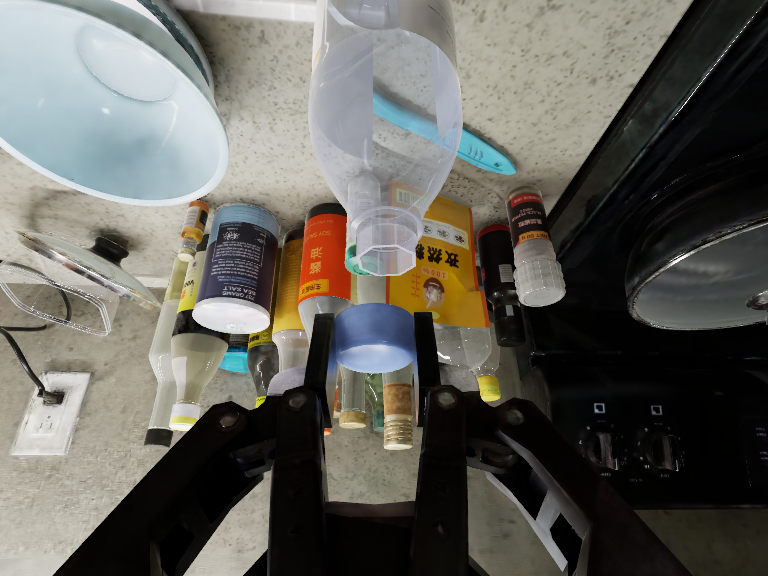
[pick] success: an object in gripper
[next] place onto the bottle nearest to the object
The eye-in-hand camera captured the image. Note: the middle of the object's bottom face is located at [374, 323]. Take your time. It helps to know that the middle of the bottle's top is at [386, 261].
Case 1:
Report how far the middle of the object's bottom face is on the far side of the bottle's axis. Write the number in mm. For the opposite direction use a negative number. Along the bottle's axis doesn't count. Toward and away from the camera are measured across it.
-0.2
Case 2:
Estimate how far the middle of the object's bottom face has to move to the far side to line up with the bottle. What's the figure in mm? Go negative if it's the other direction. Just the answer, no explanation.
0.2
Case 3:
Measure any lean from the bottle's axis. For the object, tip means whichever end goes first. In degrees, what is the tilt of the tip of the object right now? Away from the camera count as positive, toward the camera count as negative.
+5°
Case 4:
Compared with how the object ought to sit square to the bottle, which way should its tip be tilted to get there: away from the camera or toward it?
Toward it
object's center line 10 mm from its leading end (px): [374, 346]
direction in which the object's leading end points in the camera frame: [-0.01, -0.84, 0.55]
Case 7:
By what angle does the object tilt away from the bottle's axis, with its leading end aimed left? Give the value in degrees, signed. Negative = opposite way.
0
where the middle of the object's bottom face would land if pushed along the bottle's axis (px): [374, 261]
